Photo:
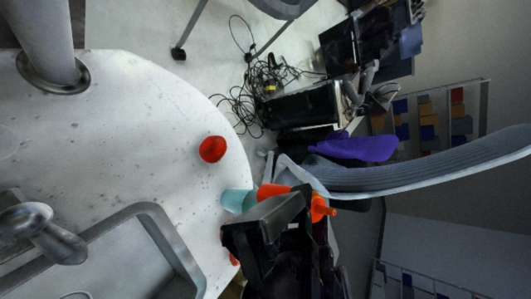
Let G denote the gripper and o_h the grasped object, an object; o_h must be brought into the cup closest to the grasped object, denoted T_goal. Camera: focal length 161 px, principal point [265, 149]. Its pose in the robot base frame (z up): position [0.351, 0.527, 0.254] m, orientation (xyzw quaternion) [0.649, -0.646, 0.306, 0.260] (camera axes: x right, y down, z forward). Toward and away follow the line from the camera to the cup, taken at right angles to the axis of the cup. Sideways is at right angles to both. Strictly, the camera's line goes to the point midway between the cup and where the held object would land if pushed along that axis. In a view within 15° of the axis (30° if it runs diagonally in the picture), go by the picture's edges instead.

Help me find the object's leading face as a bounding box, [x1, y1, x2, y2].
[256, 182, 275, 206]
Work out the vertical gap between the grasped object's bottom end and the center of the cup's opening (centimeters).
2.44
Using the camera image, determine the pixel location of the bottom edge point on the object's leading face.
[263, 206]
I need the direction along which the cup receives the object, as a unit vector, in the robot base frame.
[0.00, 0.00, -1.00]
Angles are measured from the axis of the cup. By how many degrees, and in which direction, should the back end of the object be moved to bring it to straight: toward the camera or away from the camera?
15°, away from the camera
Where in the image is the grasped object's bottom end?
[266, 194]
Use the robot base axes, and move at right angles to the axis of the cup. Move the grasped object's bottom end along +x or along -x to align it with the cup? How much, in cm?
1.85 cm -x
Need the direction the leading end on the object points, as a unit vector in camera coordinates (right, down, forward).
[-0.51, 0.02, 0.86]
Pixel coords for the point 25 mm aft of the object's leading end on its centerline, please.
[275, 198]
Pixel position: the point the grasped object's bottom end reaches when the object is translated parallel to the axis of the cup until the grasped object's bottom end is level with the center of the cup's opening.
[254, 192]
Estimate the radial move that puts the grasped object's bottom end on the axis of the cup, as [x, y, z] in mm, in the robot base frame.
[-18.5, 4.1, 0.0]
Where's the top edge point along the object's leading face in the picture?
[269, 183]
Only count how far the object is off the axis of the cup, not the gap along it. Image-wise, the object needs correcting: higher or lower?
Lower
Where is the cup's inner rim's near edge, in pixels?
[242, 203]
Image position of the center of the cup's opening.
[253, 205]
